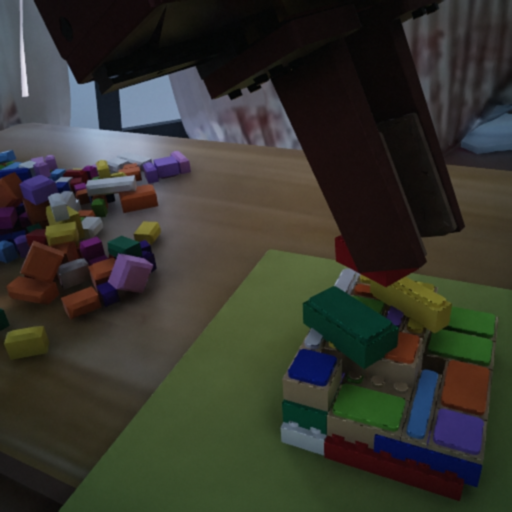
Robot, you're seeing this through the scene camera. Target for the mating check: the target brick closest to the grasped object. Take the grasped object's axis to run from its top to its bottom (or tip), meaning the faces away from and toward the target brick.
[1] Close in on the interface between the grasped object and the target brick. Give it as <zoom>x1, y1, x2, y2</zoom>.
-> <zoom>260, 110, 510, 360</zoom>
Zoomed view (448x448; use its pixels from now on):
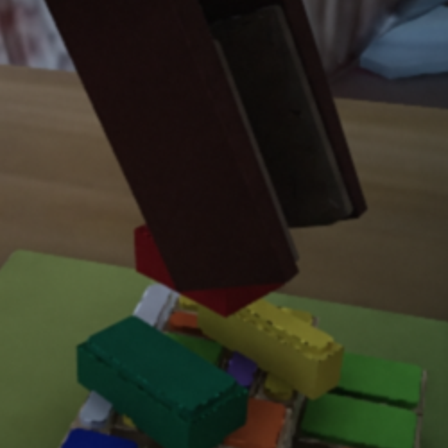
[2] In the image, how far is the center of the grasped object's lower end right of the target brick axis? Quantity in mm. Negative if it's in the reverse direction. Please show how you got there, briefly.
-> Bottom at (208, 277), target brick at (159, 358)
Gap along the axis ≈ 13.7 mm
Pushed straight on, it lands at (205, 335)
Its miss has a component of 44.8 px right
Scale that way ≈ 5.15 px/mm
Offset = 44.8 / 5.15 = 8.7 mm
Final answer: 8.7
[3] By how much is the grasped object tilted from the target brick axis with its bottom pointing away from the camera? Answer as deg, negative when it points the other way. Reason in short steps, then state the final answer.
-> Bottom at (208, 277)
10 mm back along its center line: (208, 232)
If it were straight, that would be at (210, 233)
The difference has a component of 0.5 px away from the camera
At about 2.65 px/mm, that's 0.5 / 2.65 = 0.2 mm
Its top leans asin(0.2 / 10) = 1° that way, so its bottom points toward the camera
Final answer: -1
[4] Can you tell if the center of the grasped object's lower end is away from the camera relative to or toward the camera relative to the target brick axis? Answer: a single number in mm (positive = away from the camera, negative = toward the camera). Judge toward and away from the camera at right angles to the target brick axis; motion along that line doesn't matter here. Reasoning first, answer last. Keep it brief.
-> Bottom at (208, 277), target brick at (159, 358)
Gap along the axis ≈ 13.7 mm
Pushed straight on, it lands at (205, 335)
Its miss has a component of 26.3 px away from the camera
Scale that way ≈ 3.02 px/mm
Offset = 26.3 / 3.02 = 8.7 mm
Final answer: 8.7
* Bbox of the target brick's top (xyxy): [82, 312, 242, 412]
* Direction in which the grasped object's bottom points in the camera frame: [0.12, 0.86, 0.49]
